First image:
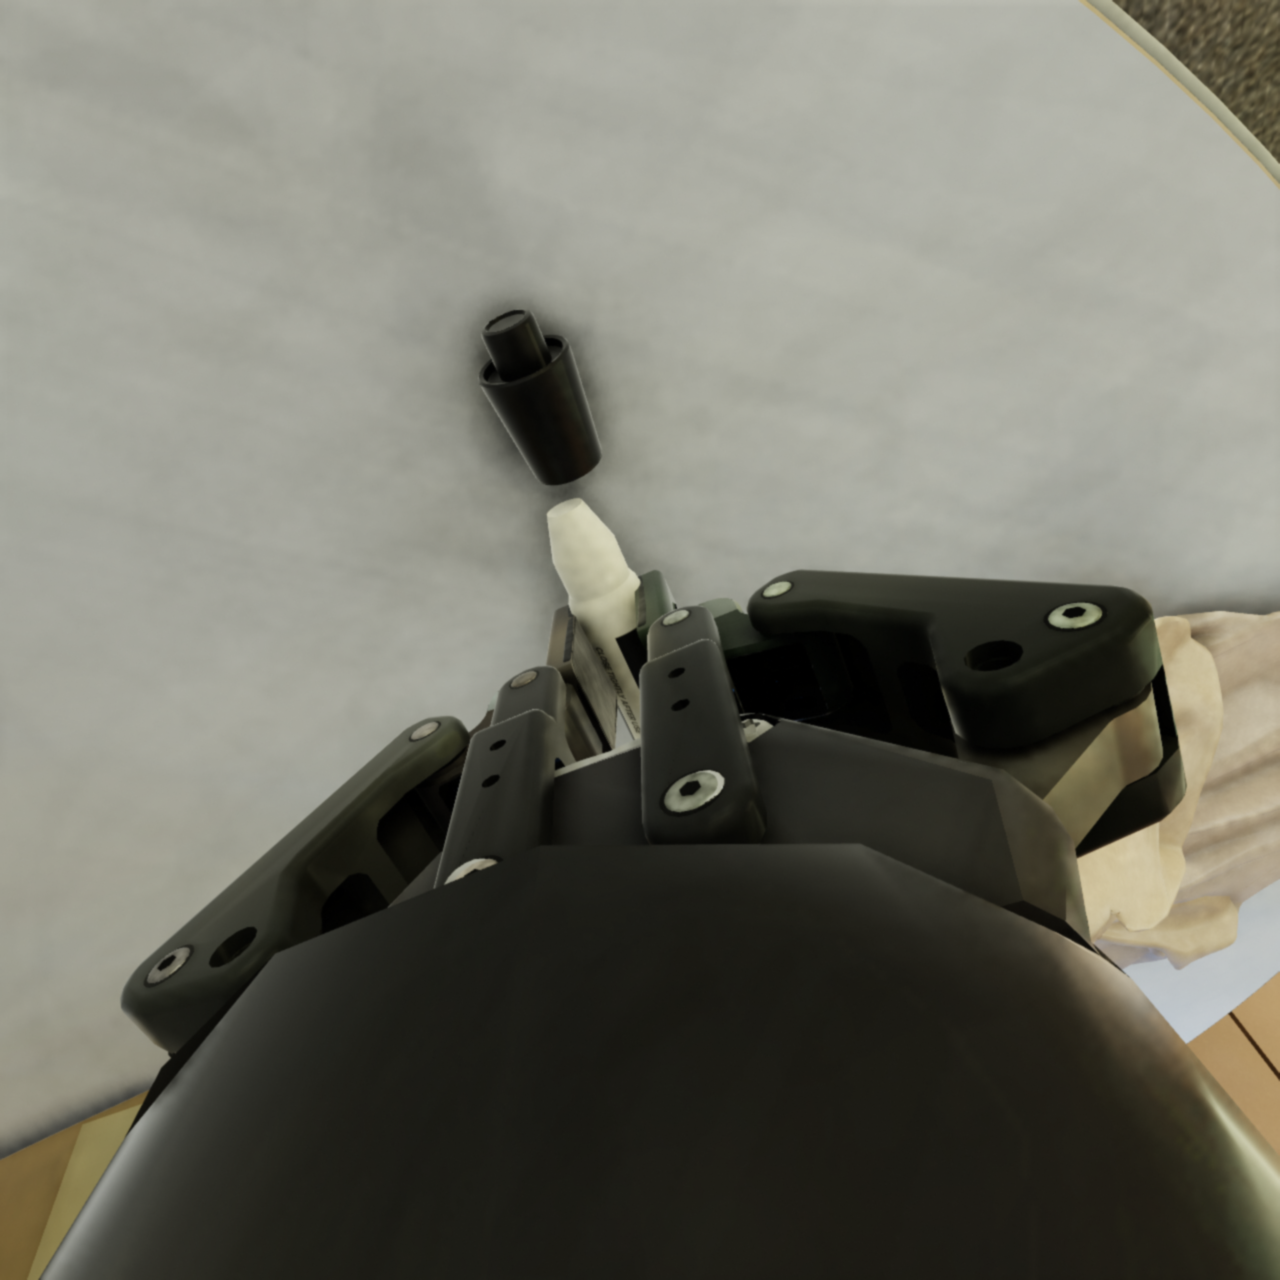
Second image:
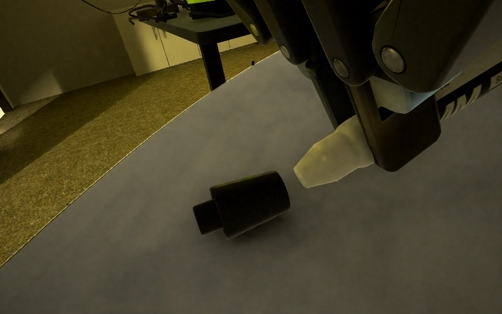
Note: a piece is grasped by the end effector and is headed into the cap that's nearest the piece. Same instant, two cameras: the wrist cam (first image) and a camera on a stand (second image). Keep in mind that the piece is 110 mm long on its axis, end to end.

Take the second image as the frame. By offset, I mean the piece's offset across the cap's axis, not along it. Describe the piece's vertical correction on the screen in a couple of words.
Move it down
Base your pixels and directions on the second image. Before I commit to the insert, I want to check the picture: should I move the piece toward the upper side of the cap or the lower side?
Move it toward the lower side in the picture.
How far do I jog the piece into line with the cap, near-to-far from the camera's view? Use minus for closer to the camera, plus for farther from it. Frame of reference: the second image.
+6.6 mm
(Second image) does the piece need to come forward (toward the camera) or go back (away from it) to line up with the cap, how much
back, 6.6 mm
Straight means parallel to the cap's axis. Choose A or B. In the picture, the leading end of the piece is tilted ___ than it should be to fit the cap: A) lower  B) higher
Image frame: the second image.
A
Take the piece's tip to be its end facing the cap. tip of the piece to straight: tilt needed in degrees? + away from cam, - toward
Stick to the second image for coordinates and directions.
-8°
